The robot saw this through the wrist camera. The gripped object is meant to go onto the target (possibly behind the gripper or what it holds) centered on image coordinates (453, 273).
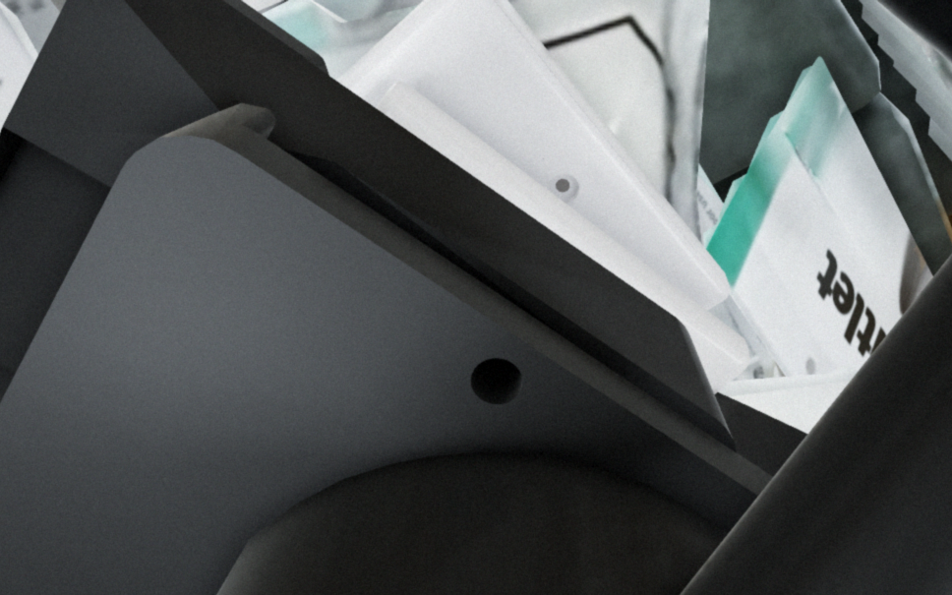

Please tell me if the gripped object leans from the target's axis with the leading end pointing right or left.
right
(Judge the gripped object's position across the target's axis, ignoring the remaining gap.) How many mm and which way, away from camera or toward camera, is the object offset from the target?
17 mm away from the camera.
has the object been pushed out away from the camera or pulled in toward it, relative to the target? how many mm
pushed out away from the camera, 17 mm
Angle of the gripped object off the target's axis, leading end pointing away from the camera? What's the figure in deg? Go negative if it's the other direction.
0
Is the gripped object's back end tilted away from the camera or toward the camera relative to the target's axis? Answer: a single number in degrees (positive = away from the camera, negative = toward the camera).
0
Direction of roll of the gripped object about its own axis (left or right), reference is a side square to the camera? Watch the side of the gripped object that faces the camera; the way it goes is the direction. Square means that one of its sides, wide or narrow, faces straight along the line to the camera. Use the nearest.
right
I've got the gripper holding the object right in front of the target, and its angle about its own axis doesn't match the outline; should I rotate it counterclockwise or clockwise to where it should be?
Rotate it 13° clockwise.
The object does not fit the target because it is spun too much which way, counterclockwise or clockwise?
counterclockwise
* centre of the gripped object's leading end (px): (457, 357)
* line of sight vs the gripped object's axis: 37 deg
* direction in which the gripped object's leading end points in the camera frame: [0.14, -0.53, 0.84]
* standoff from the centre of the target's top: 7 mm
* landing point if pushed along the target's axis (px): (460, 338)
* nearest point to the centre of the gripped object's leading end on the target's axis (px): (450, 290)
